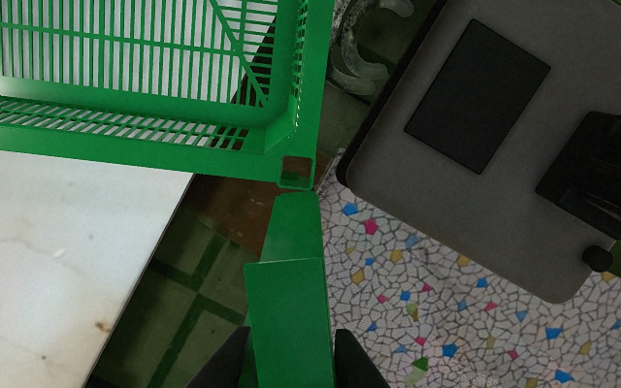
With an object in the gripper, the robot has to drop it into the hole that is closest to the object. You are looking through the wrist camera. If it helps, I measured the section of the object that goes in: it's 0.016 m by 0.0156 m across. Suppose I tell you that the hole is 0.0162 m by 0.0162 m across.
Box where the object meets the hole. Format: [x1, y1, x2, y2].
[240, 140, 370, 270]
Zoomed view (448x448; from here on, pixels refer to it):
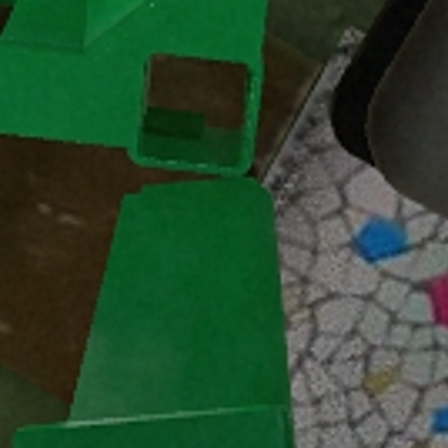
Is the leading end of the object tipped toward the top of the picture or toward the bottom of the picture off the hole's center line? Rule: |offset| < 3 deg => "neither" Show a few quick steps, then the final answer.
Leading end at (206, 235)
50 mm back along its center line: (199, 359)
If it were straight, that would be at (196, 363)
The difference has a component of 4.4 px toward the top of the picture
At about 8.76 px/mm, that's 4.4 / 8.76 = 0.5 mm
Its tail end leans asin(0.5 / 50) = 1° that way, so its leading end points toward the bottom of the picture
Answer: neither
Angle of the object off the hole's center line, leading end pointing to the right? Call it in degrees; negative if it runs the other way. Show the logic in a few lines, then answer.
Leading end at (206, 235)
50 mm back along its center line: (199, 359)
If it were straight, that would be at (196, 363)
The difference has a component of 2.9 px to the right
At about 9.28 px/mm, that's 2.9 / 9.28 = 0.3 mm
Its tail end leans asin(0.3 / 50) = 0° that way
Answer: 0
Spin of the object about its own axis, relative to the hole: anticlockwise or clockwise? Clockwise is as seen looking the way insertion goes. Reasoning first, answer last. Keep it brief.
Across its leading end, its midline runs from (148, 240) to (263, 230)
Matched to the hole, that would run from (148, 229) to (263, 242)
So it's rolled about 12° anticlockwise
Answer: anticlockwise
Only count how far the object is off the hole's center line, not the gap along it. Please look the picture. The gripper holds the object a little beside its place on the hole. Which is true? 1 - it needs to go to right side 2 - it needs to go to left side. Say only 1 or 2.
2
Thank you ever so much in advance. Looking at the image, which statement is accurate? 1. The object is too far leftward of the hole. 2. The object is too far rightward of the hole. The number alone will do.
2
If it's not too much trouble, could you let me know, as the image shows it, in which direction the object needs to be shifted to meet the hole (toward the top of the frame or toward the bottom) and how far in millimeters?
Toward the top of the frame, 11.1 mm
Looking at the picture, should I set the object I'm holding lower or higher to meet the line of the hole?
higher
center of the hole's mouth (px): (195, 110)
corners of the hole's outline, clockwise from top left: (147, 51), (255, 64), (242, 168), (136, 156)
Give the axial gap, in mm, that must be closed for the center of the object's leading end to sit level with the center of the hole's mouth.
Unclear when looking along the axis: about 20 to 47 mm. A look from the side would settle it.
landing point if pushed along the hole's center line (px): (210, 182)
